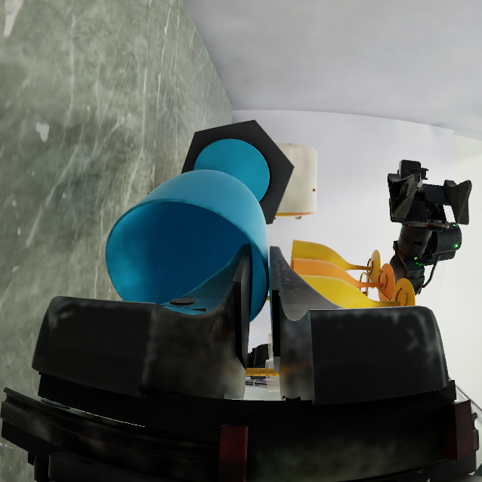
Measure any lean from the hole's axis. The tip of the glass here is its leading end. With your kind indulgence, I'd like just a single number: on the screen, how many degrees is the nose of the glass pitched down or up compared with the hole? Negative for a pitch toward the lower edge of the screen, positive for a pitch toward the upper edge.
+15.6°
